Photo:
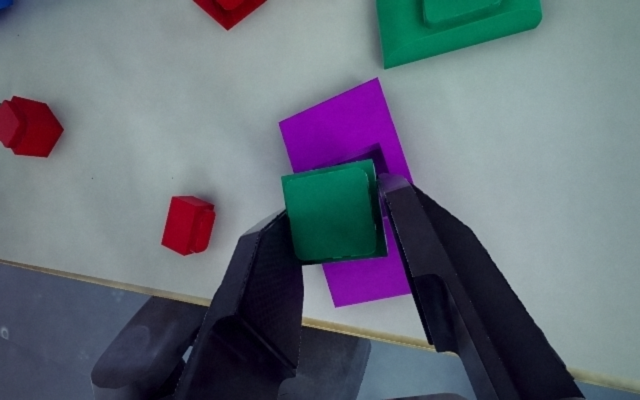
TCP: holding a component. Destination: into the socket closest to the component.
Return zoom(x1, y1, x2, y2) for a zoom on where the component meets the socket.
zoom(230, 120, 450, 340)
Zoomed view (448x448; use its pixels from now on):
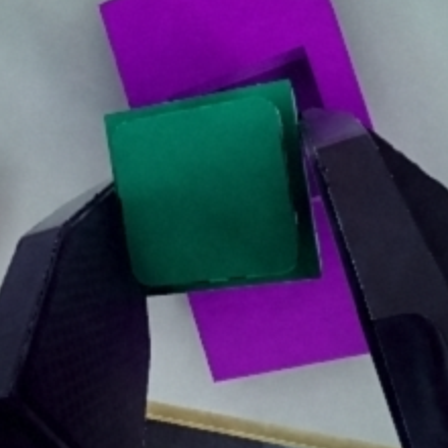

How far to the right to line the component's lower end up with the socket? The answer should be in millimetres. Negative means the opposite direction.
3.1

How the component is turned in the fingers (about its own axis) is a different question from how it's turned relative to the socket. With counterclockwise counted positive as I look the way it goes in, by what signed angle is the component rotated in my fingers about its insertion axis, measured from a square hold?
-8°

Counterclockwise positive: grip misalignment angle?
-8°

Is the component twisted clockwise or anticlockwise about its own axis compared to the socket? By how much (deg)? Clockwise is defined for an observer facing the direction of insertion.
clockwise, 8°

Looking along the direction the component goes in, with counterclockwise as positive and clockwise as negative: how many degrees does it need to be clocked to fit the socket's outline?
8°

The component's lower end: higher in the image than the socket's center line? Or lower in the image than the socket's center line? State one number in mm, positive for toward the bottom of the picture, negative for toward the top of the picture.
8.7
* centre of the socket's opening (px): (254, 141)
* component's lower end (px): (225, 186)
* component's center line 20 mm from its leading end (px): (205, 193)
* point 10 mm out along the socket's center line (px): (245, 141)
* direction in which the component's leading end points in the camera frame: [0.24, -0.01, 0.97]

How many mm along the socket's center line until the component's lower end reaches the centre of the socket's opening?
Unclear from nearly end-on: roughly 7 to 20 mm. A look from the side would help.
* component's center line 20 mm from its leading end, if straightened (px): (196, 196)
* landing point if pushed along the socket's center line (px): (240, 181)
